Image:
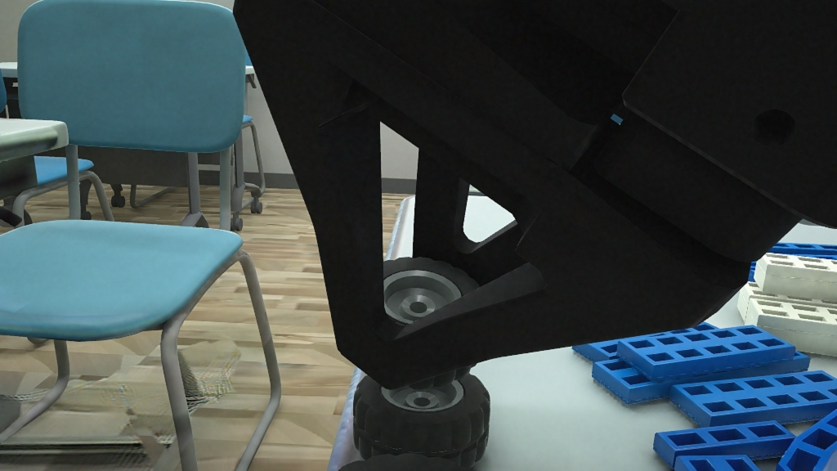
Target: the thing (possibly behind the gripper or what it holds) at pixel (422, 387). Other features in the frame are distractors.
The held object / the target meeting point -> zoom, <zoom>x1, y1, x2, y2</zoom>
<zoom>280, 201, 550, 471</zoom>
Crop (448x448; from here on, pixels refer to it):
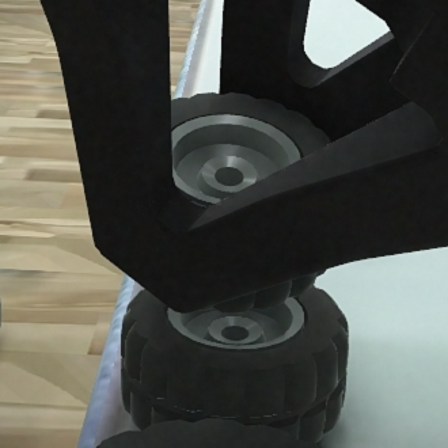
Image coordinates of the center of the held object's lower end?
[222, 235]
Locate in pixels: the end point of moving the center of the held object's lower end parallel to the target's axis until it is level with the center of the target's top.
[220, 292]
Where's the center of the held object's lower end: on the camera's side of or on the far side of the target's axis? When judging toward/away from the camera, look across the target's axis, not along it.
far side
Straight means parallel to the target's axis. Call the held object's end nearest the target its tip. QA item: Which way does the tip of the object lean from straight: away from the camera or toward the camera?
The tip leans 18° away from the camera.
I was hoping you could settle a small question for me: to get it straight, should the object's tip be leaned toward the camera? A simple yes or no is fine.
Yes
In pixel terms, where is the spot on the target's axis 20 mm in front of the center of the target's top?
[242, 169]
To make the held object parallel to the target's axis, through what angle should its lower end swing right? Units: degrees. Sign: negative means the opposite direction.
3
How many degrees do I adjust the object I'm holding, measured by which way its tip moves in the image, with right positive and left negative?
3°
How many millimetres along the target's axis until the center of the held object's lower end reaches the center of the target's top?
8.5 mm
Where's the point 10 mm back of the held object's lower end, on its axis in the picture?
[228, 179]
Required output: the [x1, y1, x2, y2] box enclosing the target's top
[126, 259, 345, 370]
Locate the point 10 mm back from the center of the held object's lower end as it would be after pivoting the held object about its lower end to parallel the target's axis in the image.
[225, 166]
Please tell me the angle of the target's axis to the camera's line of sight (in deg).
61°
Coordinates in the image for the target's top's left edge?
[126, 305]
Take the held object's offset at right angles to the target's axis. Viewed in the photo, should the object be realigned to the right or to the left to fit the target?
Right
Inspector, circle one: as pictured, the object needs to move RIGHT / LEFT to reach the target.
Right
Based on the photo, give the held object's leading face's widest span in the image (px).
221 px
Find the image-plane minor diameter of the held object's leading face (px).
155 px
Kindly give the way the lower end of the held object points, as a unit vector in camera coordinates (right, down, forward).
[-0.08, 0.82, 0.56]
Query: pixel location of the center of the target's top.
[236, 309]
